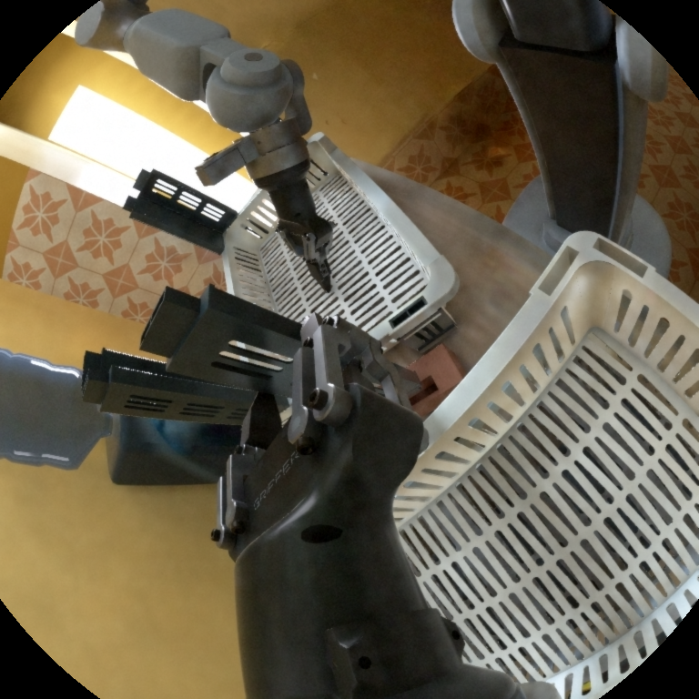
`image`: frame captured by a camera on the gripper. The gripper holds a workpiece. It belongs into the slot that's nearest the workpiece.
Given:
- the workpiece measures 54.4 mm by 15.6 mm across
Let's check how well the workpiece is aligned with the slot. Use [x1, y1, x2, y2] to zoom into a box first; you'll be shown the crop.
[160, 210, 440, 490]
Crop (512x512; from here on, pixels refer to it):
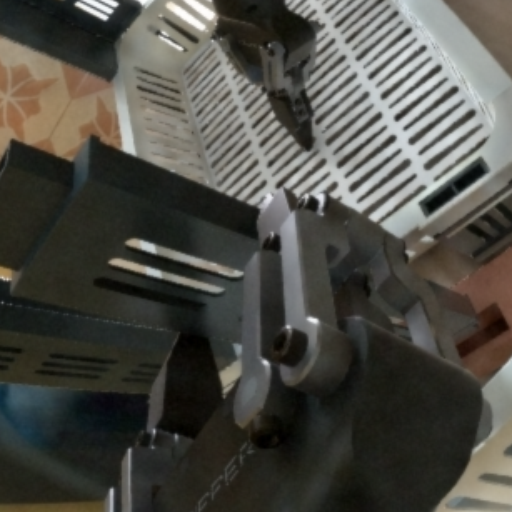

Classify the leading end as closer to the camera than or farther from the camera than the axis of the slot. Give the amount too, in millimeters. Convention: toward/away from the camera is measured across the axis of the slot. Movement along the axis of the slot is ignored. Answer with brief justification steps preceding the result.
Leading end at (447, 338), slot at (460, 341)
Gap along the axis ≈ 4.1 mm
Pushed straight in, it lands at (450, 339)
Its miss has a component of 10.2 px farther from the camera
Scale that way ≈ 1.68 px/mm
Offset = 10.2 / 1.68 = 6.1 mm
=> 6.1 mm farther

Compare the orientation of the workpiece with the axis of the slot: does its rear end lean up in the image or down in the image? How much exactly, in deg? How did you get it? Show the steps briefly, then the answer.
Leading end at (447, 338)
50 mm back along its center line: (395, 324)
If it were straight, that would be at (401, 329)
The difference has a component of 3.3 px up in the image
At about 2.17 px/mm, that's 3.3 / 2.17 = 1.5 mm
Its rear end leans asin(1.5 / 50) = 2° that way, so its leading end points down in the image
=> 2° up

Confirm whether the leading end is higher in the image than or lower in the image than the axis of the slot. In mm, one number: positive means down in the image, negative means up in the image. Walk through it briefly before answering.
Leading end at (447, 338), slot at (460, 341)
Gap along the axis ≈ 4.1 mm
Pushed straight in, it lands at (450, 339)
Its miss has a component of 0.4 px up in the image
Scale that way ≈ 1.85 px/mm
Offset = 0.4 / 1.85 = 0.2 mm
=> -0.2

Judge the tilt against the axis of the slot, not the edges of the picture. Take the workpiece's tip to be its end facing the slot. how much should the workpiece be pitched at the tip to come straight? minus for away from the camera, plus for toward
-5°

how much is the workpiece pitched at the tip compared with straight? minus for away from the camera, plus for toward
+5°
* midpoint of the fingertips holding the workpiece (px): (229, 258)
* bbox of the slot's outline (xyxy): [413, 301, 510, 379]
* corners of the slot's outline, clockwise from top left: (413, 353), (495, 301), (510, 328), (425, 379)
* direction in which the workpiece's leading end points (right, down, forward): [0.63, 0.25, 0.73]
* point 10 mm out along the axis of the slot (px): (452, 340)
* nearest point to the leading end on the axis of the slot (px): (457, 341)
